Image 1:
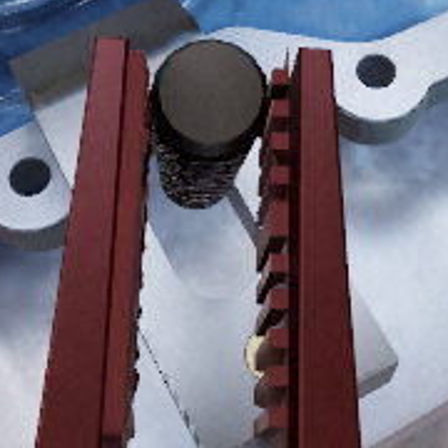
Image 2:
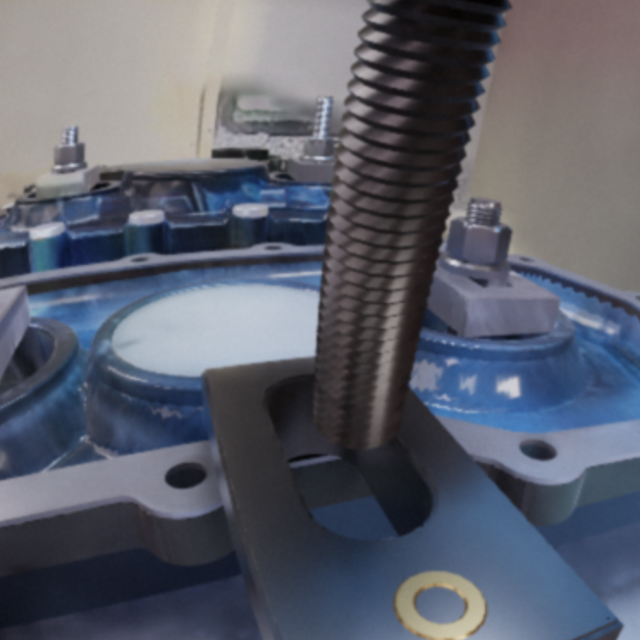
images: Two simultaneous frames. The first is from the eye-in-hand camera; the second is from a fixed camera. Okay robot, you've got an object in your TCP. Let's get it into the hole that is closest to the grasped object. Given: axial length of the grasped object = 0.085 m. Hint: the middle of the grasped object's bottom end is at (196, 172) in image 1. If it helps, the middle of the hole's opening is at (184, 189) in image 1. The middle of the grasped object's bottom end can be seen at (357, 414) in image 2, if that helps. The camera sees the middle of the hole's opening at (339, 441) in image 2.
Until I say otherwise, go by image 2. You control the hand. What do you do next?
Tilt the object's tail end 2 deg left and 17 deg away from the camera, pivoting on its lower end. Move the object 2.8 mm left. Then slide it straight in.
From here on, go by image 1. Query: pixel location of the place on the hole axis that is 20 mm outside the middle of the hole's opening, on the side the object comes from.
(177, 147)
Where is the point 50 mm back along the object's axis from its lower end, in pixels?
(203, 135)
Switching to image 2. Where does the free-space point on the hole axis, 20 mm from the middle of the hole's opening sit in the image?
(344, 327)
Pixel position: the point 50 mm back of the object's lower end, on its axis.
(410, 109)
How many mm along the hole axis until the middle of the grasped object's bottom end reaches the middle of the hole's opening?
4.5 mm
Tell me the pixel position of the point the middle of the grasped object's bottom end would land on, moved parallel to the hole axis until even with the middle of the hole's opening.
(356, 437)
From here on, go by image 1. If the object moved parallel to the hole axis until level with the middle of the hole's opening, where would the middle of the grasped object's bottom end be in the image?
(197, 181)
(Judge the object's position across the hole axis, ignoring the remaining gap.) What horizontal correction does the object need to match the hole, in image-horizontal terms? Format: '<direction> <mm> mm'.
left 2.8 mm
